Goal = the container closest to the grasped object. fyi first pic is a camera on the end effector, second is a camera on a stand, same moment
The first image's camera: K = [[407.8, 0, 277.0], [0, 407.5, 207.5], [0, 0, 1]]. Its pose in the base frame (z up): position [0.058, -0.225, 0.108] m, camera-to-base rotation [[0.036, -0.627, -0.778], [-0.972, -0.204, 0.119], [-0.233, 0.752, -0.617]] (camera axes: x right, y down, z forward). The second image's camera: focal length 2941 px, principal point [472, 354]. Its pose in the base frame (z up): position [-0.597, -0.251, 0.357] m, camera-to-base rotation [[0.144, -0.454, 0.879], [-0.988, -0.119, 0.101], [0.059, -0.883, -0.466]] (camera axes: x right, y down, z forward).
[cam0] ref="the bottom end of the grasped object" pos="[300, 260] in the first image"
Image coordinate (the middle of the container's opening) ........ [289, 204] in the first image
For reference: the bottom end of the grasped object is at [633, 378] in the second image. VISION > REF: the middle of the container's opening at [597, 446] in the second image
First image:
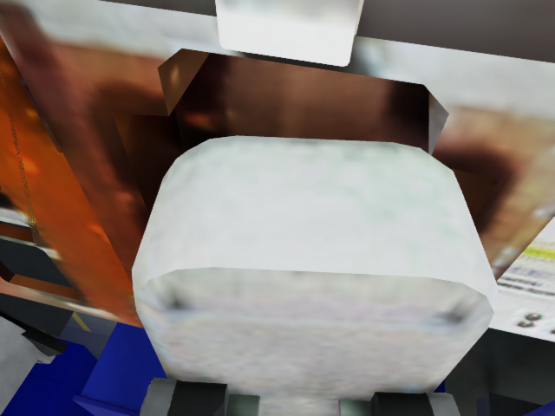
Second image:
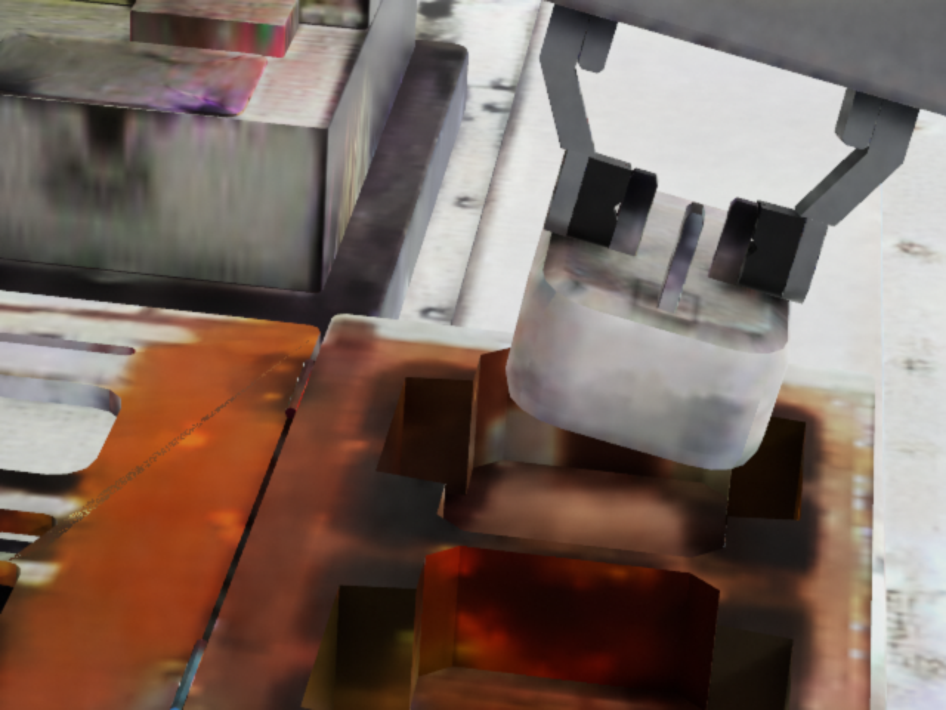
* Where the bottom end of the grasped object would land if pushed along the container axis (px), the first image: [313, 207]

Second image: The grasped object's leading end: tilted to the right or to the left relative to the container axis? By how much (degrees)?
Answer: Left, 11.2°
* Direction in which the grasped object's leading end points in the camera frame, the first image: [0.04, -0.73, 0.68]
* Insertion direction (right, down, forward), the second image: [-0.06, 0.88, 0.47]
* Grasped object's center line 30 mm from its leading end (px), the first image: [300, 386]
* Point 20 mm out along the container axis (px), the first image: [272, 265]

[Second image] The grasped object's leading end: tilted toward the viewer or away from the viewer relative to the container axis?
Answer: Toward

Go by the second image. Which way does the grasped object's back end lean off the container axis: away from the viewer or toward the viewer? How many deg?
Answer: Away, 3.5°
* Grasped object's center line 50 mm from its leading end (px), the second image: [699, 173]
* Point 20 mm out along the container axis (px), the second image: [604, 366]
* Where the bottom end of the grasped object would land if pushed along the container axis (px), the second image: [626, 447]

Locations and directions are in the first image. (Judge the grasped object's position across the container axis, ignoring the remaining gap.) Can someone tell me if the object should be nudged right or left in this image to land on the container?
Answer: It should be nudged left.

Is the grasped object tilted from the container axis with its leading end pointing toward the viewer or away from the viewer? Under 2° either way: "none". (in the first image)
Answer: Away

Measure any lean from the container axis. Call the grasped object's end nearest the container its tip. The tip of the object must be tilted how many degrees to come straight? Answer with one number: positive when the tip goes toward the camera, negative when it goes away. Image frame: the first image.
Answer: +5.0°

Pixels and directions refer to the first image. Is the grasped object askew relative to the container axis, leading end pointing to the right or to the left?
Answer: Left

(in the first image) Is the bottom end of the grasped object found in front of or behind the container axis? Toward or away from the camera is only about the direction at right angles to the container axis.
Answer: In front

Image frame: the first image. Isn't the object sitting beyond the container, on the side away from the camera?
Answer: No
